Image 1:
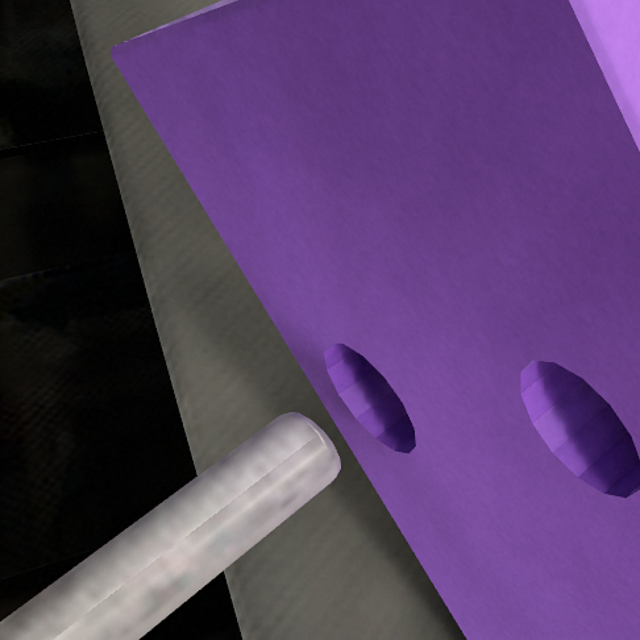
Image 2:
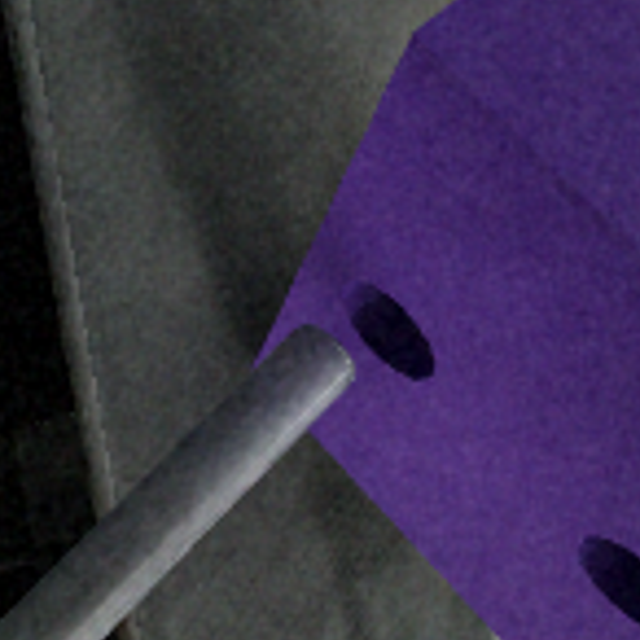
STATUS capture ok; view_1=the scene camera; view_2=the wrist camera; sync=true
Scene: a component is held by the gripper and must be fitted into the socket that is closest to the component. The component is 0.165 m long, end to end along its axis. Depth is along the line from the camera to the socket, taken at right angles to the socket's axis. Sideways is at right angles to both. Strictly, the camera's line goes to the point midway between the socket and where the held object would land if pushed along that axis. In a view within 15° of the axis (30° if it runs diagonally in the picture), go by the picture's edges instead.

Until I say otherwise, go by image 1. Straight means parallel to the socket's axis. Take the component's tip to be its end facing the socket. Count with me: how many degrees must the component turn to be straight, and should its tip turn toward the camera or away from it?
4.5 degrees, toward the camera.
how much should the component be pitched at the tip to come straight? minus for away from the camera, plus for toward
+4.5°
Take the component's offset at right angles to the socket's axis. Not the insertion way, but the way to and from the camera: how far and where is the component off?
3.2 mm too far from the camera
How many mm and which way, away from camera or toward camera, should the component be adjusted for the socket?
3.2 mm toward the camera.
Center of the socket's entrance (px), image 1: (369, 398)
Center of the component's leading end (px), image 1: (317, 440)
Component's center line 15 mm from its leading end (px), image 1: (193, 534)
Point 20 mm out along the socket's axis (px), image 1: (202, 520)
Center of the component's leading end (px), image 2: (330, 347)
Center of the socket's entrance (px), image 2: (387, 331)
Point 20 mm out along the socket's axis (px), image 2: (262, 437)
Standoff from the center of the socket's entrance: 0.0060 m
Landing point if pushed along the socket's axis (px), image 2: (366, 316)
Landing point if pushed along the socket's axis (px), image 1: (362, 406)
